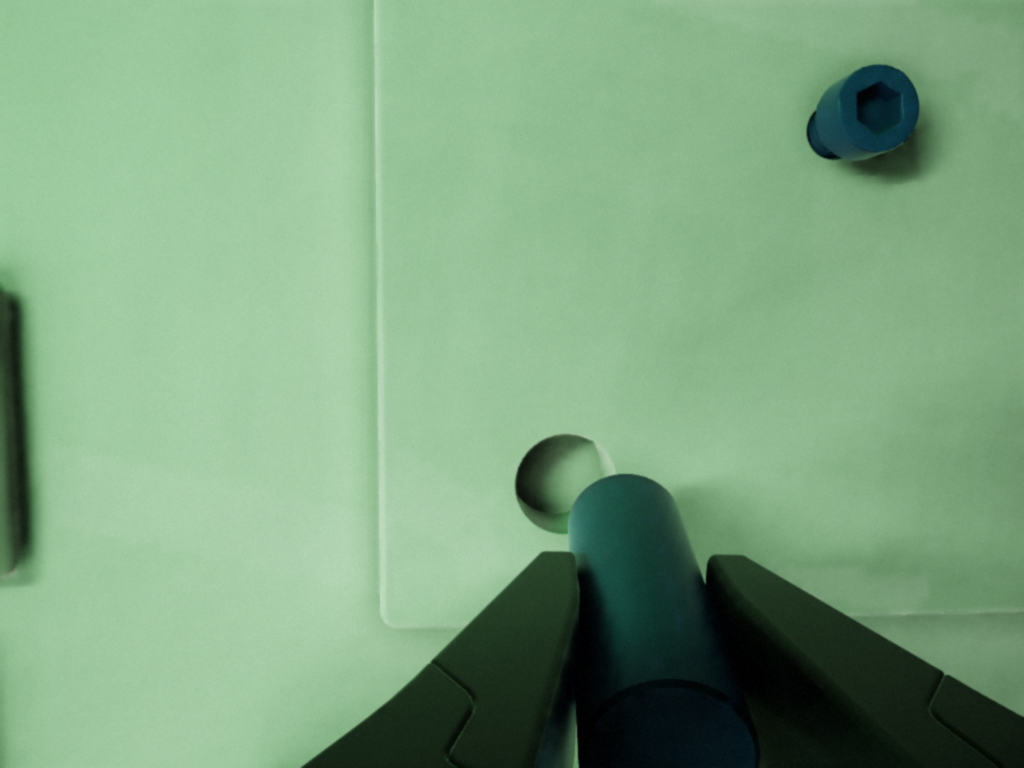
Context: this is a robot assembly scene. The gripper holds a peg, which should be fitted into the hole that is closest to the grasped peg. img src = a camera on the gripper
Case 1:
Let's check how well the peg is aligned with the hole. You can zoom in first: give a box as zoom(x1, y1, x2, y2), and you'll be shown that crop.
zoom(480, 258, 990, 768)
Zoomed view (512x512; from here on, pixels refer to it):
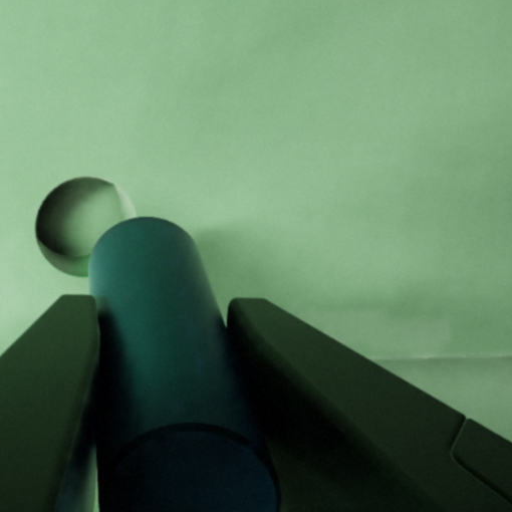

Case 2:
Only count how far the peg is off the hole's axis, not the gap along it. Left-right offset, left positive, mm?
-5.1 mm

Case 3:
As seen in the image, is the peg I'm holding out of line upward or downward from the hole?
downward

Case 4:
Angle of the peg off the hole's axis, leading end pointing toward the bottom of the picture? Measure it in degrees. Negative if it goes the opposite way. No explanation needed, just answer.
-10

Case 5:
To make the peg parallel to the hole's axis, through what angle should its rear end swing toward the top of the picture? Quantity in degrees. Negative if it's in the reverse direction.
10

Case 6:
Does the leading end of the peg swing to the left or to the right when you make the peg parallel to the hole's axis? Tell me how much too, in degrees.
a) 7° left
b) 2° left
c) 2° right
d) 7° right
a

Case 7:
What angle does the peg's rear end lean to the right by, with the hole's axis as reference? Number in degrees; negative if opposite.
-7

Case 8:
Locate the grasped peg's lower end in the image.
(144, 268)

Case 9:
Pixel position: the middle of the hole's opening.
(86, 227)

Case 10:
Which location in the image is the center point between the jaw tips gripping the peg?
(146, 338)

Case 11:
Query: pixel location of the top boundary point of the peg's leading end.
(146, 215)

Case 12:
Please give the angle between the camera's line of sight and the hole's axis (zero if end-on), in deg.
15°

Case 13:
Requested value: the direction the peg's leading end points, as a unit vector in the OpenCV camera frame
[0.04, -0.28, 0.96]

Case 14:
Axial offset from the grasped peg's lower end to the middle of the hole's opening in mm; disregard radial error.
Can't tell exactly when looking along the axis: about 18 to 34 mm. A side view would settle it.

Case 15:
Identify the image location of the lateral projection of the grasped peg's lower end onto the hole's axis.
(109, 260)

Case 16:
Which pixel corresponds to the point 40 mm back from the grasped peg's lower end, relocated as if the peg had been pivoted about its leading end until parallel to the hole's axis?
(231, 374)

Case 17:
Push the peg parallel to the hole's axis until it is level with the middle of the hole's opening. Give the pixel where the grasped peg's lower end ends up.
(116, 233)
